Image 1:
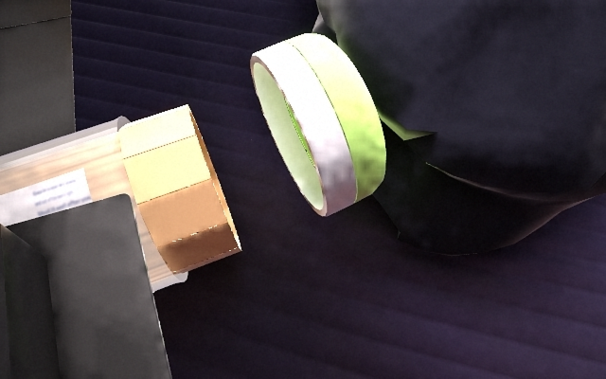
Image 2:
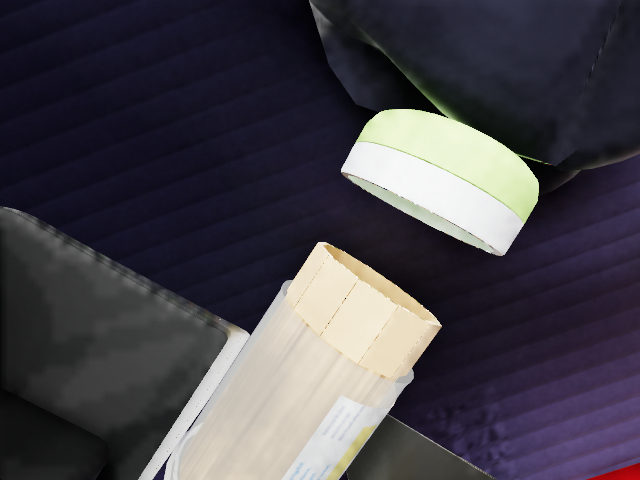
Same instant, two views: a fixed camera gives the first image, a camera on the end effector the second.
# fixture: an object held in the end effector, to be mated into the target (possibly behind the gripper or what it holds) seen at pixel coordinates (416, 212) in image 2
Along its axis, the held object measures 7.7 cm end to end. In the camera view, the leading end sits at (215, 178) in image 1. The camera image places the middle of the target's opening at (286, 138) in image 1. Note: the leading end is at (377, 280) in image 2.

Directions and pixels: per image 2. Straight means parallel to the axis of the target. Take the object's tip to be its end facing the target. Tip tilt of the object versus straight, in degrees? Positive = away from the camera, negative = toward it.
+3°
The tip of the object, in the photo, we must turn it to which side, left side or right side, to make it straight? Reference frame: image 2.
left
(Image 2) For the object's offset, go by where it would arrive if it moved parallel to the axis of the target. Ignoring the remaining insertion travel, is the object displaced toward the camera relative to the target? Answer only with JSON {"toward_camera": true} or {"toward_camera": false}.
{"toward_camera": false}
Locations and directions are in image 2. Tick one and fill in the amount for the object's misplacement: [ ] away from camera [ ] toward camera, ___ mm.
Away from camera, 2 mm
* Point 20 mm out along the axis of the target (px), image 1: (215, 170)
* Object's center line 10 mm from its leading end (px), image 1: (176, 192)
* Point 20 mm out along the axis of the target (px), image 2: (378, 278)
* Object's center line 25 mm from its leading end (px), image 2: (328, 352)
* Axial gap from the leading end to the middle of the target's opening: 21 mm
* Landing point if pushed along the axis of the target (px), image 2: (416, 213)
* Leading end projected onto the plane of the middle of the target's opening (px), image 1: (288, 145)
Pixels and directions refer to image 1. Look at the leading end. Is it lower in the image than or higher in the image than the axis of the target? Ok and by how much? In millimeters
Lower, 2 mm
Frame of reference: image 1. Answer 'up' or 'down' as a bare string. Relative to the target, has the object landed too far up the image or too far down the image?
down
